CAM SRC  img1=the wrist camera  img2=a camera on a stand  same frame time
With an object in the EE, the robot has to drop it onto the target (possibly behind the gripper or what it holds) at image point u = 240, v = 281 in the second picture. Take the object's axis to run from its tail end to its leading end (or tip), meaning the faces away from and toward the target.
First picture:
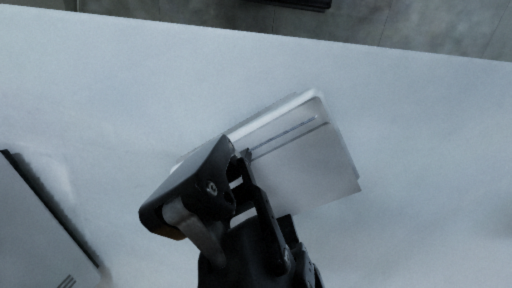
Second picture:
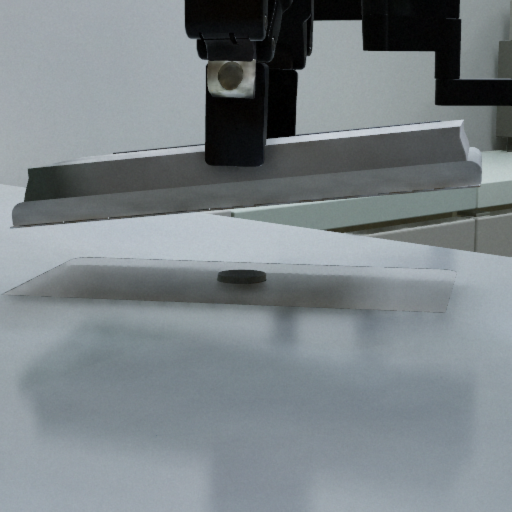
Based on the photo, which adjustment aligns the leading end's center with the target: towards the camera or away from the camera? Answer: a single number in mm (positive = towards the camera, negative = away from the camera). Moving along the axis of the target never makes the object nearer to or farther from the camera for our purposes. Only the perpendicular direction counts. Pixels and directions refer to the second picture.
-5.7
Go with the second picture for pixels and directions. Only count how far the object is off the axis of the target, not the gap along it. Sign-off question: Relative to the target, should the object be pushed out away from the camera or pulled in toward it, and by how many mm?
Out away from the camera, 5.7 mm
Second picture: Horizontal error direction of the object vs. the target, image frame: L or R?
R
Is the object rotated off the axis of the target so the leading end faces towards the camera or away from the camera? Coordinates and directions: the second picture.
towards
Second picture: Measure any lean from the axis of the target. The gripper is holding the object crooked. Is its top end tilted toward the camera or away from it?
away
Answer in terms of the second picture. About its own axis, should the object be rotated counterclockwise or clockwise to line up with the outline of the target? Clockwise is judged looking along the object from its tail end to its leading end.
clockwise
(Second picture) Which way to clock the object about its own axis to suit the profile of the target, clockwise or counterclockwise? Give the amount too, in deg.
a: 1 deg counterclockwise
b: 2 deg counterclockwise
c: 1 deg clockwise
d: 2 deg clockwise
d
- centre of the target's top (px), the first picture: (249, 157)
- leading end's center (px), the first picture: (257, 171)
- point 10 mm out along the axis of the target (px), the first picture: (249, 161)
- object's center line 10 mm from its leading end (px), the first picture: (257, 176)
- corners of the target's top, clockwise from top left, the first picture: (173, 160), (296, 89), (327, 155), (214, 210)
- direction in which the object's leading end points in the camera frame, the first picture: [0.11, -0.38, 0.92]
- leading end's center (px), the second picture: (260, 195)
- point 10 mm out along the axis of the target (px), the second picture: (240, 257)
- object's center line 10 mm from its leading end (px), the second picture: (258, 171)
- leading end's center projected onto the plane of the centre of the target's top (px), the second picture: (260, 284)
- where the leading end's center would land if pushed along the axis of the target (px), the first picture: (257, 157)
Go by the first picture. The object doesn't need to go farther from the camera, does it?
Yes, it does.
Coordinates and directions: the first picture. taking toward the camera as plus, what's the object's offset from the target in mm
+1.5 mm
